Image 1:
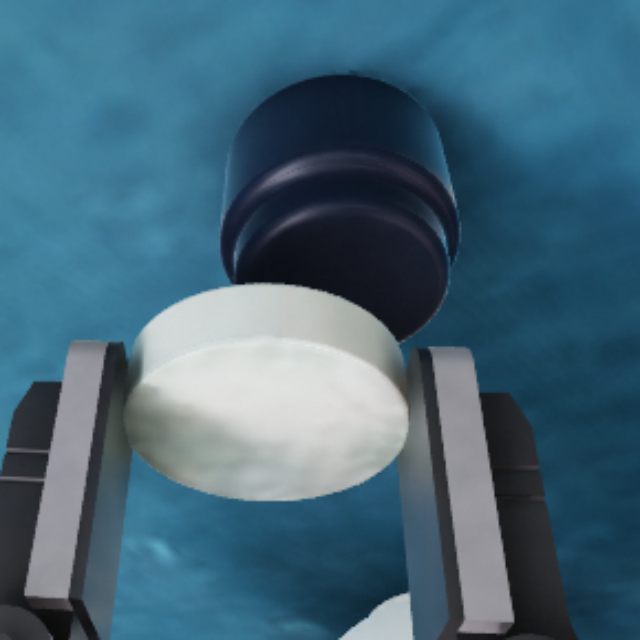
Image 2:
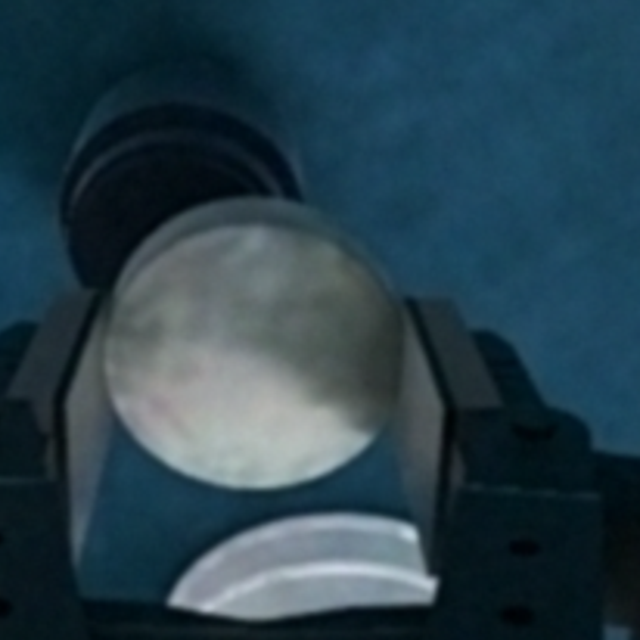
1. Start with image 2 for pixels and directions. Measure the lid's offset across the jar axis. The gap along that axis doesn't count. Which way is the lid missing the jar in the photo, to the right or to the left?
It's missing it to the right.
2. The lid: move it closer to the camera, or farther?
Closer
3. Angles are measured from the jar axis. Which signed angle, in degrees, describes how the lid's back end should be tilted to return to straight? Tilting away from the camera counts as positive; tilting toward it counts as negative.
+4°
